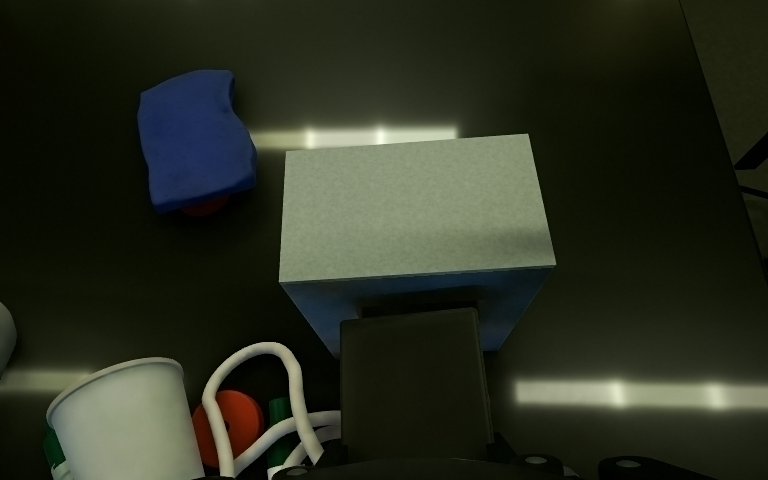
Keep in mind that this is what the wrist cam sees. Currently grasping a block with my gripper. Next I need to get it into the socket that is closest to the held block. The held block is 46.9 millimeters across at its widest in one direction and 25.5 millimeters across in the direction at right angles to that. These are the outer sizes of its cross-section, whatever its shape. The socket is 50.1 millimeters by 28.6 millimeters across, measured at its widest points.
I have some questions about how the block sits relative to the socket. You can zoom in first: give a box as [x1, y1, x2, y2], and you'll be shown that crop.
[250, 140, 590, 480]
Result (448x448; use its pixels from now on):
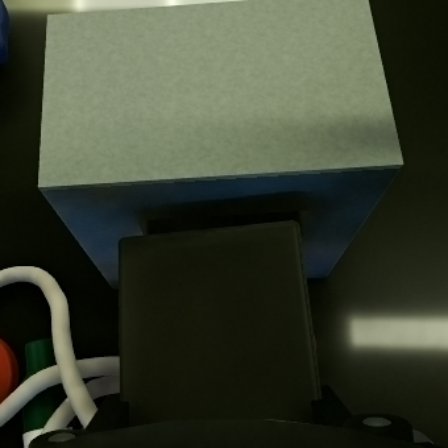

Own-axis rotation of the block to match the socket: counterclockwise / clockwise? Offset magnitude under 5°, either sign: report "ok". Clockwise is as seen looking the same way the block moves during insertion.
clockwise

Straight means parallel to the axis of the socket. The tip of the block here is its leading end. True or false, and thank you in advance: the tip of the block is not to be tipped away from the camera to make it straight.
False

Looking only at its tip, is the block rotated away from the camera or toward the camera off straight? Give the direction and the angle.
Toward the camera, 1.9°

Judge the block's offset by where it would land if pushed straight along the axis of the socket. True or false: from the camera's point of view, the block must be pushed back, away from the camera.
True

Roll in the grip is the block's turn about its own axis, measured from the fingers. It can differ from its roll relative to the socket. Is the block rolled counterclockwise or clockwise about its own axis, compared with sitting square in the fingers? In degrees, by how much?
counterclockwise, 7.3°

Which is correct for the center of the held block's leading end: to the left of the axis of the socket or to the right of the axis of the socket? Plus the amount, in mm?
left, 4 mm

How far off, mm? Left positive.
4 mm

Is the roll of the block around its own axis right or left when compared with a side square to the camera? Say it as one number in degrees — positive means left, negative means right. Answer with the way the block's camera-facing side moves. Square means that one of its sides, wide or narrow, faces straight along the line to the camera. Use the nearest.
7.4

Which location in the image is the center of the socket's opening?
(224, 230)

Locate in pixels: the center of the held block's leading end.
(212, 239)

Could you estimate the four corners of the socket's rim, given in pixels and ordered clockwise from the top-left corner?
(137, 220), (314, 210), (302, 238), (147, 247)

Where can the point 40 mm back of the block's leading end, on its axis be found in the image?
(224, 398)

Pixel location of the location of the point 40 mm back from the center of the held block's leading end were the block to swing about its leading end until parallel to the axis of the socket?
(223, 398)

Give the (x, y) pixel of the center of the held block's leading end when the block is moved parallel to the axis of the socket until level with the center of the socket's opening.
(210, 211)

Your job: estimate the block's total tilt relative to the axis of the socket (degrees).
1.9°
